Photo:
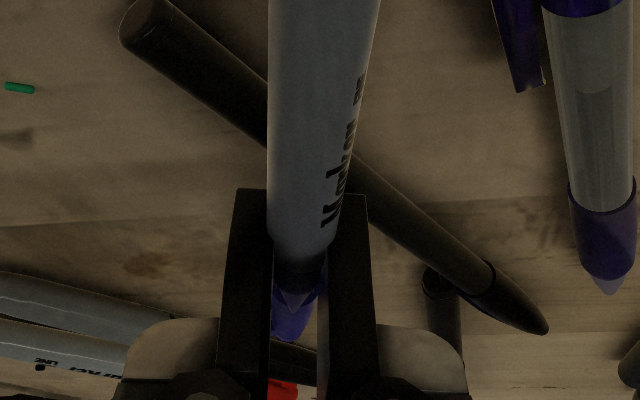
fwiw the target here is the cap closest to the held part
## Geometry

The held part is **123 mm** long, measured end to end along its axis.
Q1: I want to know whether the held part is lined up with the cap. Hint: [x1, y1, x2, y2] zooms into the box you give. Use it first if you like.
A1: [160, 210, 350, 400]
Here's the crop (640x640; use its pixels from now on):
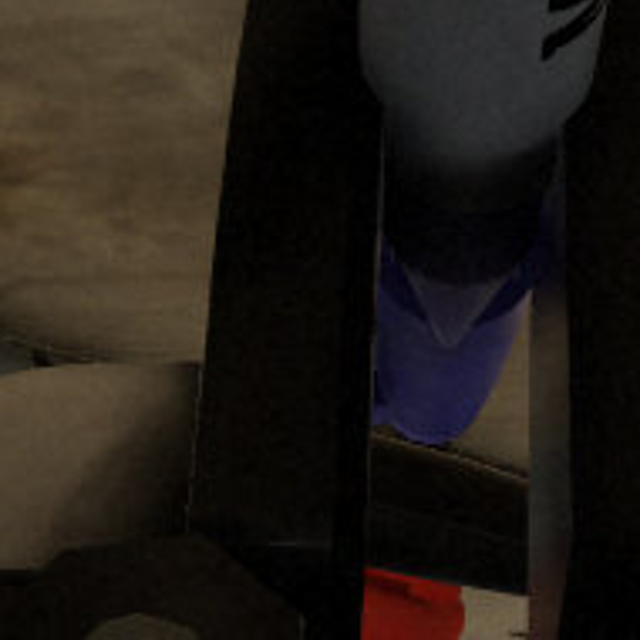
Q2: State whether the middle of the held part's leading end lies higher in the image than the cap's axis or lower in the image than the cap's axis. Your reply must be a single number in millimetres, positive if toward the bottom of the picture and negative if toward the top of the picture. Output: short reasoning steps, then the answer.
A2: Leading end at (448, 341), cap at (457, 243)
Gap along the axis ≈ 11.6 mm
Pushed straight in, it lands at (440, 382)
Its miss has a component of 139.5 px toward the bottom of the picture
Scale that way ≈ 14.48 px/mm
Offset = 139.5 / 14.48 = 9.6 mm
Final answer: 9.6
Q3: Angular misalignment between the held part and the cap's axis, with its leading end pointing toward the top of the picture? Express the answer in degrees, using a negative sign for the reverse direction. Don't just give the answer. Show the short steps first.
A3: Leading end at (448, 341)
30 mm back along its center line: (469, 128)
If it were straight, that would be at (474, 198)
The difference has a component of 71.4 px toward the top of the picture
At about 19.14 px/mm, that's 71.4 / 19.14 = 3.7 mm
Its back end leans asin(3.7 / 30) = 7° that way, so its leading end points toward the bottom of the picture
Final answer: -7
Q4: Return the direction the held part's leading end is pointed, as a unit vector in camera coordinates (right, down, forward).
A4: [-0.07, 0.50, 0.86]
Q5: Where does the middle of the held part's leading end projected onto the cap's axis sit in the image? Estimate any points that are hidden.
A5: (465, 192)
